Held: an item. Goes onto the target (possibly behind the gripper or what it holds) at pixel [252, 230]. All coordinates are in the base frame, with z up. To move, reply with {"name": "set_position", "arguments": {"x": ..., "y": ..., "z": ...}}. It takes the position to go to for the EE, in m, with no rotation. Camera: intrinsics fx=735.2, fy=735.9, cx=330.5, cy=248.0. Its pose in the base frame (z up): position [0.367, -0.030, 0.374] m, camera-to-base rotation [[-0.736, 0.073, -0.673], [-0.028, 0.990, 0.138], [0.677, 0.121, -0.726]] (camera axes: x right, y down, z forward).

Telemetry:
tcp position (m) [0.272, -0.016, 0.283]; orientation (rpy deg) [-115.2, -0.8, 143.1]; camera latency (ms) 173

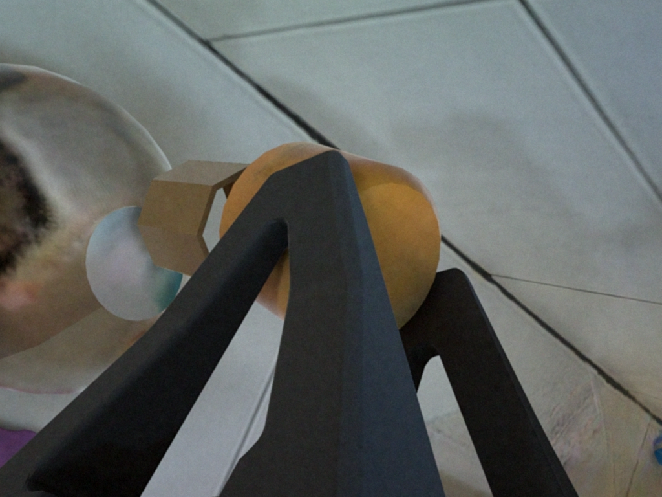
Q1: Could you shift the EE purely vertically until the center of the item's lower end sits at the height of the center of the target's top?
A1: {"name": "set_position", "arguments": {"x": 0.272, "y": -0.016, "z": 0.266}}

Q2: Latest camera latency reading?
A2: 173 ms
